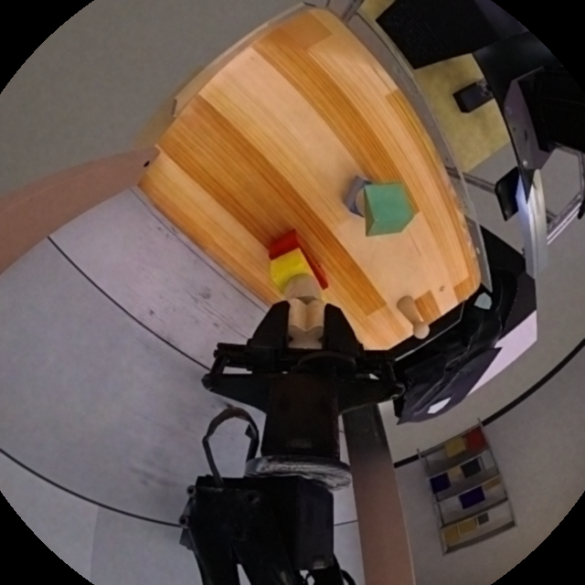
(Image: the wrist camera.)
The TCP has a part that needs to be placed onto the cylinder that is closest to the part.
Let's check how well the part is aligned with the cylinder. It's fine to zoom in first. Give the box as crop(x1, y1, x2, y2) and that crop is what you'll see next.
crop(250, 250, 350, 350)
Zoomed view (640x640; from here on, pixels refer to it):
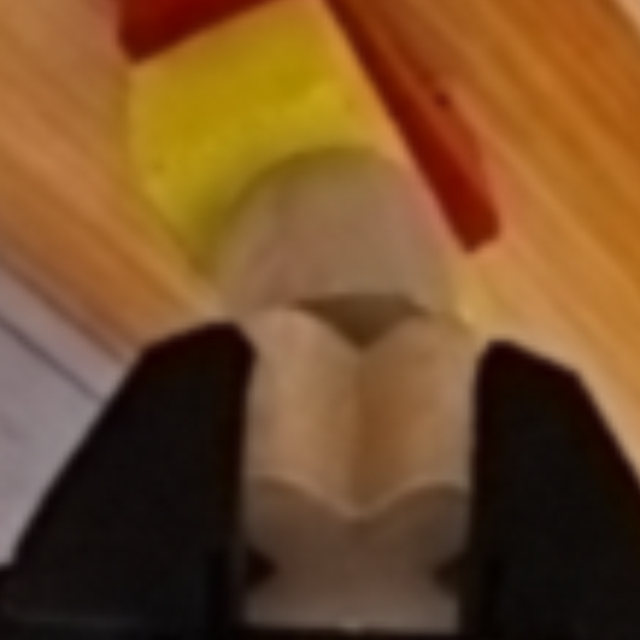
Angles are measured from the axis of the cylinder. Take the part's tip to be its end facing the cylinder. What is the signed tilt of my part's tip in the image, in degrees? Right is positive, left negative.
7°
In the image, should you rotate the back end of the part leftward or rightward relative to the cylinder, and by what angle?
Rightward, 7°
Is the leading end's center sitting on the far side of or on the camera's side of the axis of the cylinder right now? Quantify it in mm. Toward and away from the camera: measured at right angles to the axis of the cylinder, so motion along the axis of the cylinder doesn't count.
Camera's side, 1.6 mm
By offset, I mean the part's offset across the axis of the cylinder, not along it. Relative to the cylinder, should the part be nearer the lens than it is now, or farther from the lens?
Farther
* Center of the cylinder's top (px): [352, 391]
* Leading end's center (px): [359, 404]
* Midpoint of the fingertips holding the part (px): [358, 423]
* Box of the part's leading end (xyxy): [238, 306, 485, 492]
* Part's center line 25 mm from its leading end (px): [352, 574]
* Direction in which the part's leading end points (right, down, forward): [0.07, -0.60, 0.80]
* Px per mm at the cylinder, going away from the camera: 6.7
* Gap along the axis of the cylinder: 4.1 mm
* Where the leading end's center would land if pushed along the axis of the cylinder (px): [355, 380]
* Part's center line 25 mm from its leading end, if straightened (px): [383, 571]
